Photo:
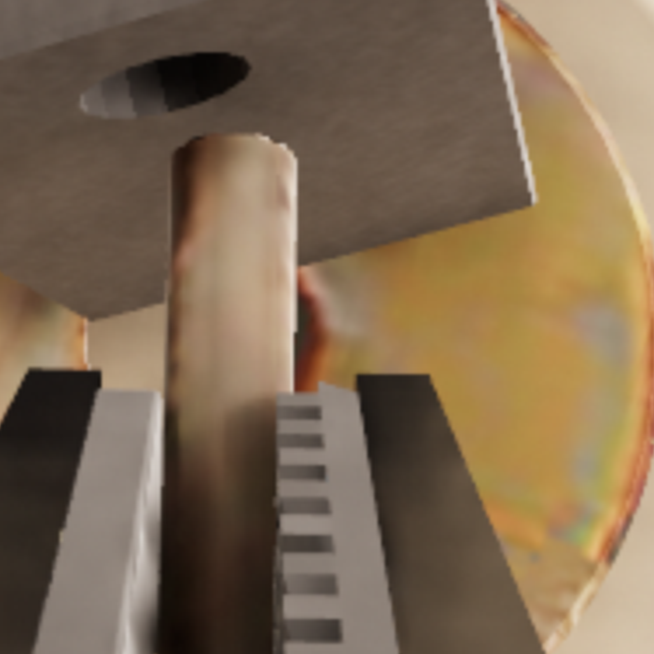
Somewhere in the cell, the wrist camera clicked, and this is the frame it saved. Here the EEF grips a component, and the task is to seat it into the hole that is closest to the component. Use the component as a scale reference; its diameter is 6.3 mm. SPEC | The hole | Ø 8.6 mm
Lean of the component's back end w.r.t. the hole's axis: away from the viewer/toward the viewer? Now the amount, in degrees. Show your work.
If it were straight, the component would be seen about 75° from end-on
It's seen about 66° from end-on
Its back end leans 75 - 66 = 9° toward the viewer, so its leading end points away from the viewer
Answer: toward, 9°

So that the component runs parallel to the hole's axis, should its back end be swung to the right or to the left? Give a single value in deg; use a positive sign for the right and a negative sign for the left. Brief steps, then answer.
Leading end at [232, 155]
20 mm back along its center line: [225, 540]
If it were straight, that would be at [319, 539]
The difference has a component of 91.4 px to the left
At about 20.44 px/mm, that's 91.4 / 20.44 = 4.5 mm
Its back end leans asin(4.5 / 20) = 13° that way, so its leading end points to the right
Answer: 13

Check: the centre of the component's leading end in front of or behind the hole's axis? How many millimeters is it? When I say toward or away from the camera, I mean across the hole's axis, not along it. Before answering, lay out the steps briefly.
Leading end at [232, 155], hole at [164, 86]
Gap along the axis ≈ 3.4 mm
Pushed straight in, it lands at [218, 92]
Its miss has a component of 18.4 px away from the viewer
Scale that way ≈ 6.0 px/mm
Offset = 18.4 / 6.0 = 3.1 mm
Answer: behind, 3.1 mm

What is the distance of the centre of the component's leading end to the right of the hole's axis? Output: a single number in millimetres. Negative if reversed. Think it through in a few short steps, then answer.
Leading end at [232, 155], hole at [164, 86]
Gap along the axis ≈ 3.4 mm
Pushed straight in, it lands at [218, 92]
Its miss has a component of 50.8 px to the right
Scale that way ≈ 19.93 px/mm
Offset = 50.8 / 19.93 = 2.5 mm
Answer: 2.5
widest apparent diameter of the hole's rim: 174 px
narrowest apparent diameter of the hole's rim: 53 px
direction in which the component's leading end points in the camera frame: [0.02, -0.97, 0.25]
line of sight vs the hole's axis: 73°
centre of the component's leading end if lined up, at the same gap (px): [179, 151]
